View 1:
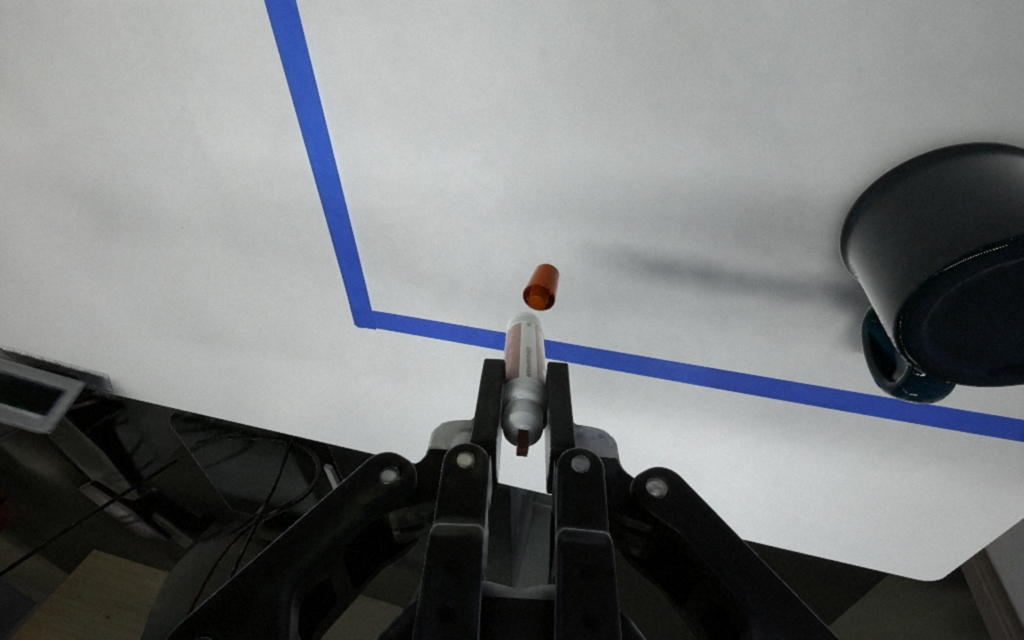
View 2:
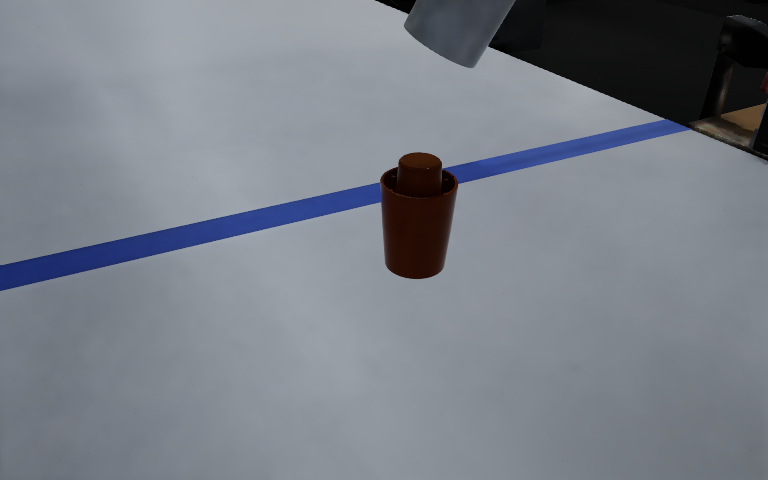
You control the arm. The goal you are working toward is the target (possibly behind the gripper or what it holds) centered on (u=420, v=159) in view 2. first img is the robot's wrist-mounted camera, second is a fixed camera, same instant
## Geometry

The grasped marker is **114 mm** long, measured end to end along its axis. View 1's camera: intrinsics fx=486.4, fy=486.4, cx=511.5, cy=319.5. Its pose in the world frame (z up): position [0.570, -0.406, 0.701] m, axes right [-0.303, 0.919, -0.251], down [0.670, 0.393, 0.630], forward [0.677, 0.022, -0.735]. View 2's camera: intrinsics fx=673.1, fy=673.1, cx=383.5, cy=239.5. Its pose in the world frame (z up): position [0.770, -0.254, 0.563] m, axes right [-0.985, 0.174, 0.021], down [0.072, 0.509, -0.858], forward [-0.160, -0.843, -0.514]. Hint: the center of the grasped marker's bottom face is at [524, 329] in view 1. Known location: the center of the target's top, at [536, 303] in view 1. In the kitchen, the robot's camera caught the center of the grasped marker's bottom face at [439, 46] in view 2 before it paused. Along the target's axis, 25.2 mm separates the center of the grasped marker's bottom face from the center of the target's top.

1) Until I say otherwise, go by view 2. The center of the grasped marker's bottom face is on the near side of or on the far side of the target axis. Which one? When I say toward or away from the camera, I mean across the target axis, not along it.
far side

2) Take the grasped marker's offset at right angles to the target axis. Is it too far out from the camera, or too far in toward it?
Too far out from the camera, 2 mm.

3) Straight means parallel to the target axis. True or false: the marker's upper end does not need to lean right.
true

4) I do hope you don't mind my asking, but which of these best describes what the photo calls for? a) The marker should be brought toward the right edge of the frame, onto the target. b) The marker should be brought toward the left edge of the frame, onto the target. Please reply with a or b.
b

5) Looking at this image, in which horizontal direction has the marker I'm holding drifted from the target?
To the right.

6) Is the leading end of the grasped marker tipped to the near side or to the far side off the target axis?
near side

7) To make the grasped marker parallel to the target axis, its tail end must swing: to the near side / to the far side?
near side
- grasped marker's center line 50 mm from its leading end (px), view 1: [524, 366]
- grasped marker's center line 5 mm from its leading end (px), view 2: [451, 25]
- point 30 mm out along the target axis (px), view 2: [427, 25]
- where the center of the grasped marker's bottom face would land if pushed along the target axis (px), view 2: [432, 156]
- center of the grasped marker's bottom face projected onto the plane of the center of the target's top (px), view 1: [535, 298]

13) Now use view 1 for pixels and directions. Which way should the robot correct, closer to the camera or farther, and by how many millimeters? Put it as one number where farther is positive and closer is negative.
+3 mm

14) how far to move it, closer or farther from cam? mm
farther, 3 mm
